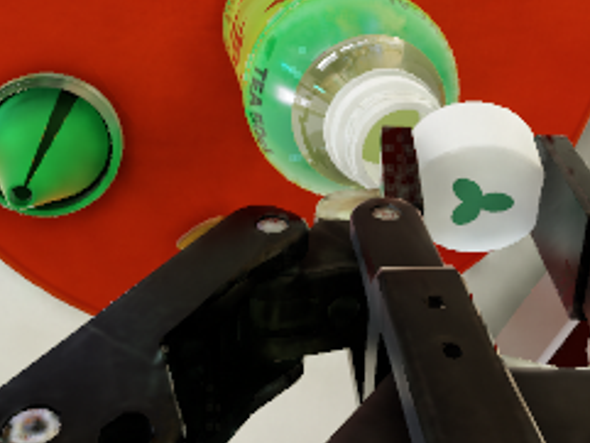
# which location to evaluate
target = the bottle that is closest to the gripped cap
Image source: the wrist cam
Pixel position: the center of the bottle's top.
(404, 151)
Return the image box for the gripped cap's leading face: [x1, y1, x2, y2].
[402, 99, 535, 206]
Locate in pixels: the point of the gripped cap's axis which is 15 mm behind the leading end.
(476, 198)
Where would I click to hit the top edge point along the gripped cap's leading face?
(473, 99)
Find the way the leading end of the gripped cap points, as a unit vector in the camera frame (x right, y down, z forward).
[0.04, -0.50, 0.87]
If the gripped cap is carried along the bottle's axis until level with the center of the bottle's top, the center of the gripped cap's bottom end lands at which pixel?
(448, 137)
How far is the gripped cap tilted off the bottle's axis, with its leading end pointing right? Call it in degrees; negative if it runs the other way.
13
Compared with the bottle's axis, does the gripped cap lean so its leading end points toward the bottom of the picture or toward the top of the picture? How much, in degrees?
up, 18°
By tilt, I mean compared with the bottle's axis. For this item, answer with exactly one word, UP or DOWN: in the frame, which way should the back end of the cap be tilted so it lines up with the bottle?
UP
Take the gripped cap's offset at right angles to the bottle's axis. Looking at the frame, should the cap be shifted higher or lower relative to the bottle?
Lower
